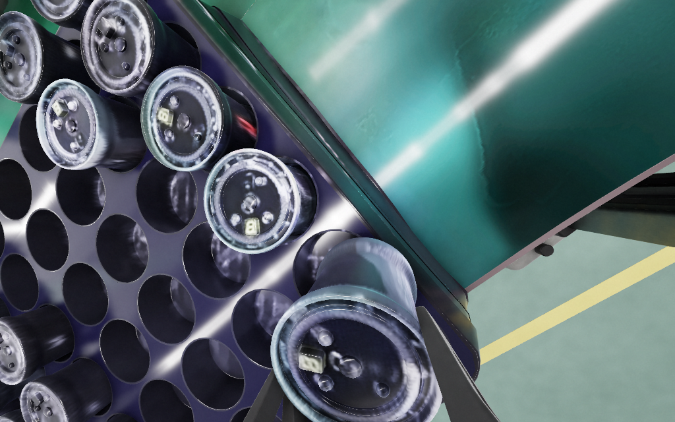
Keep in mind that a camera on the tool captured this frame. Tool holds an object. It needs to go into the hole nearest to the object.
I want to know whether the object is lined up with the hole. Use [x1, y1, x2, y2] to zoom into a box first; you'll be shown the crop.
[260, 140, 510, 390]
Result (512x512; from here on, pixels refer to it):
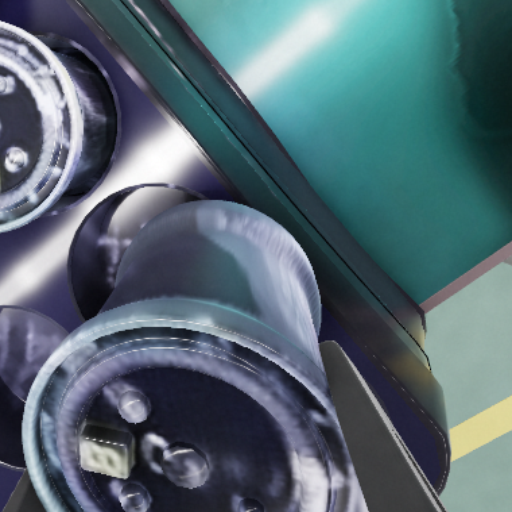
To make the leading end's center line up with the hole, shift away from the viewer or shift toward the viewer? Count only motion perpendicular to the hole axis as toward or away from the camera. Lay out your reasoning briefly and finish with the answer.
Leading end at (215, 290), hole at (155, 277)
Gap along the axis ≈ 7.5 mm
Pushed straight in, it lands at (216, 282)
Its miss has a component of 18.4 px toward the viewer
Scale that way ≈ 2.43 px/mm
Offset = 18.4 / 2.43 = 7.6 mm
Final answer: away
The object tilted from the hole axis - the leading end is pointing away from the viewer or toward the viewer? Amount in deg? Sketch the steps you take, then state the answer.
Leading end at (215, 290)
50 mm back along its center line: (196, 394)
If it were straight, that would be at (200, 375)
The difference has a component of 20.1 px away from the viewer
At about 3.65 px/mm, that's 20.1 / 3.65 = 5.5 mm
Its rear end leans asin(5.5 / 50) = 6° that way, so its leading end points toward the viewer
Final answer: toward, 6°
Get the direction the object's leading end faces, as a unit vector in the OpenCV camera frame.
[0.22, -0.19, 0.96]
